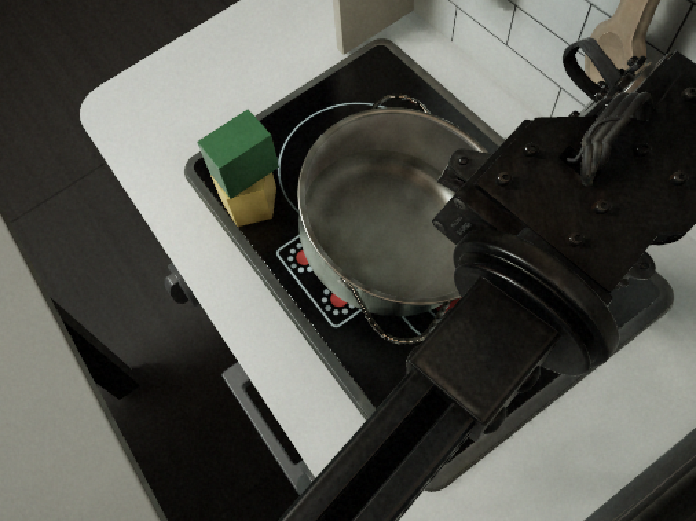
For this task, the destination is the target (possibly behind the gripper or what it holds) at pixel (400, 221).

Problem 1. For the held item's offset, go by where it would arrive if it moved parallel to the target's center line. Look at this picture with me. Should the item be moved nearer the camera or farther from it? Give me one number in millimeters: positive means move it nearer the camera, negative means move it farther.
-21.6 mm

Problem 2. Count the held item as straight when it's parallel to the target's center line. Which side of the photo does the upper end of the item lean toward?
The right.

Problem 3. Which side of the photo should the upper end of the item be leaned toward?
The left.

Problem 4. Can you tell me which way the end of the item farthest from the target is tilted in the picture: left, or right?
Right

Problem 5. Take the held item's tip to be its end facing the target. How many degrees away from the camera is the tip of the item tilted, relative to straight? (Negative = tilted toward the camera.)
3.0°

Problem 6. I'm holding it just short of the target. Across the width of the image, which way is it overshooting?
To the left.

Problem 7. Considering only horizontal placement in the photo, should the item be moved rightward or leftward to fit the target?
It should be moved rightward.
